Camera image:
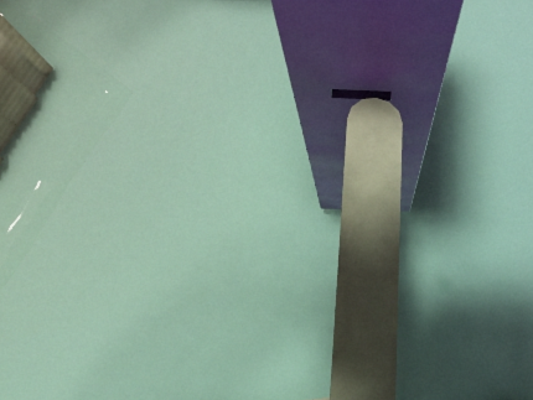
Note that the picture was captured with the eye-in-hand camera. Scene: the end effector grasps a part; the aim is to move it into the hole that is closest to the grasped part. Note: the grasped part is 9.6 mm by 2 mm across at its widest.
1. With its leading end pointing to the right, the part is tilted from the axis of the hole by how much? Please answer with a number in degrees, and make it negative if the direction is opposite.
+0.9

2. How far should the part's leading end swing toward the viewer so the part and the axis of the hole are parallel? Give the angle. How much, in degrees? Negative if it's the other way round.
+10.1

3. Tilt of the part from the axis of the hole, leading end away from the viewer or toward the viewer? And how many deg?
away, 10.1°

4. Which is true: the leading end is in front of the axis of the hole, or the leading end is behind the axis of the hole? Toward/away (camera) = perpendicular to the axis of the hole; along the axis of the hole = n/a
in front

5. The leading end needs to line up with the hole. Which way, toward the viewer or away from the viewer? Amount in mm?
away, 2 mm

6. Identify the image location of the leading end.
[375, 101]

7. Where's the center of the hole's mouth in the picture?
[361, 94]

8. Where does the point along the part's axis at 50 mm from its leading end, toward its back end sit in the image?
[363, 379]

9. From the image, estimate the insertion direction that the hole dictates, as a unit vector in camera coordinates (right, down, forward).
[0.02, -0.99, 0.17]

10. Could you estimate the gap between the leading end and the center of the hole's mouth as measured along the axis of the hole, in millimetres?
2 mm

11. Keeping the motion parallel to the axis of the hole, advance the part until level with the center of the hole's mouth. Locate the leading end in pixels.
[375, 89]

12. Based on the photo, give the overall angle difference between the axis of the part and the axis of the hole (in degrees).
10.2°
